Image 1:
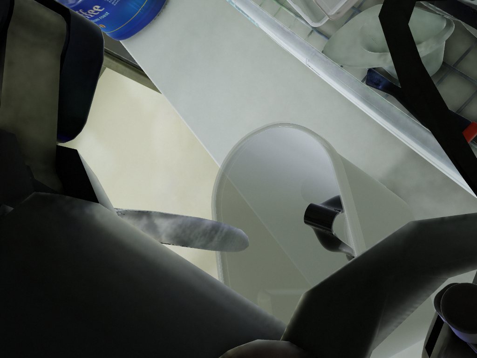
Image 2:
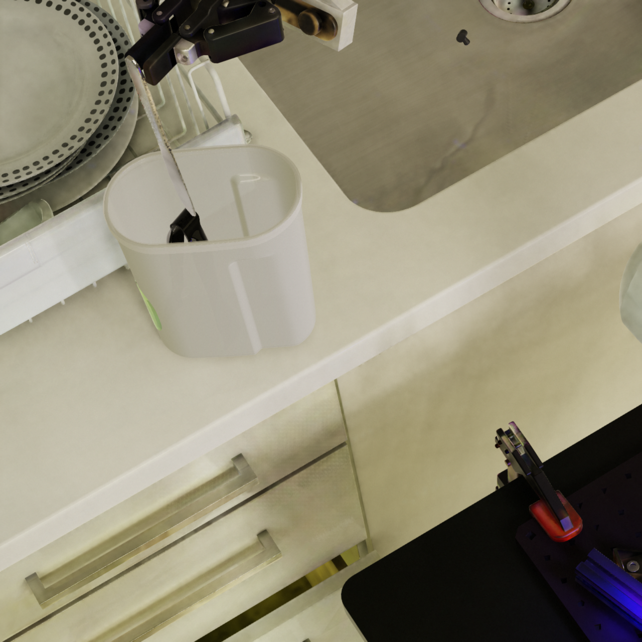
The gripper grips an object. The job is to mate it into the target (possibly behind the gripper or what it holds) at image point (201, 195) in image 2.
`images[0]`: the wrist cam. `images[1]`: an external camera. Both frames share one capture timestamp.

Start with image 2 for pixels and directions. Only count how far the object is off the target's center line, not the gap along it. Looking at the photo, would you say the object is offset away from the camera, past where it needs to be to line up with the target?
No
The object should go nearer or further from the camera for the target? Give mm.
Further, 18.8 mm.
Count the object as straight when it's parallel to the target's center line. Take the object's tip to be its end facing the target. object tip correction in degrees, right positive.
-2.6
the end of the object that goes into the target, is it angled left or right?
right
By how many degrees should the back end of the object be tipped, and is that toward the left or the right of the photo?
2.6°, toward the right.
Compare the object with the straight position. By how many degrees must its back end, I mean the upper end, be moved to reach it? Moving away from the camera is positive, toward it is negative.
+3.8°
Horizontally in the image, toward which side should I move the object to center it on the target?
The right.
